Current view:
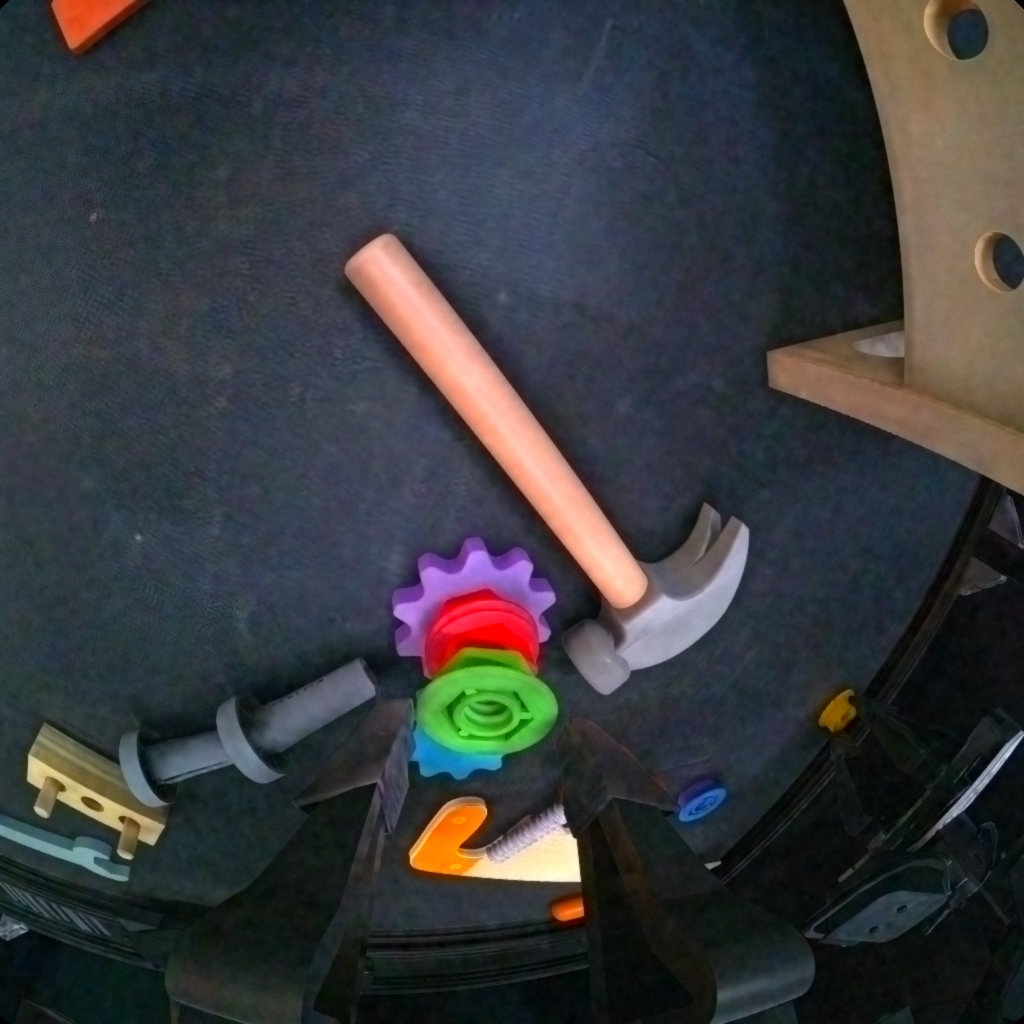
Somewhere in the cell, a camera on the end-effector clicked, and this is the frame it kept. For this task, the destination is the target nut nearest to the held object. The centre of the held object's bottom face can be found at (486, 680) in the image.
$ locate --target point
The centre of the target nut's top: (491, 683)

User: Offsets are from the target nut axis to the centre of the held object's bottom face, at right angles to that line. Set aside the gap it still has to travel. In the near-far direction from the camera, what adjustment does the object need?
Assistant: Move it farther from the camera.
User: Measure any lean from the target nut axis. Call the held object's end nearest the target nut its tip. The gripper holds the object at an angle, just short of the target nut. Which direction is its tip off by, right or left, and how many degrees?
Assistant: Right, 11.7 degrees
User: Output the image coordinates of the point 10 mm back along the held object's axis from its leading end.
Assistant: (486, 710)
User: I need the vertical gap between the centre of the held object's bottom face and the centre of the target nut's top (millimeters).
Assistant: 5.6 mm
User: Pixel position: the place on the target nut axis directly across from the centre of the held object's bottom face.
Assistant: (495, 697)
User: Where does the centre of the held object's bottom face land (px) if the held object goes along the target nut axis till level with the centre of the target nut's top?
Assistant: (482, 666)
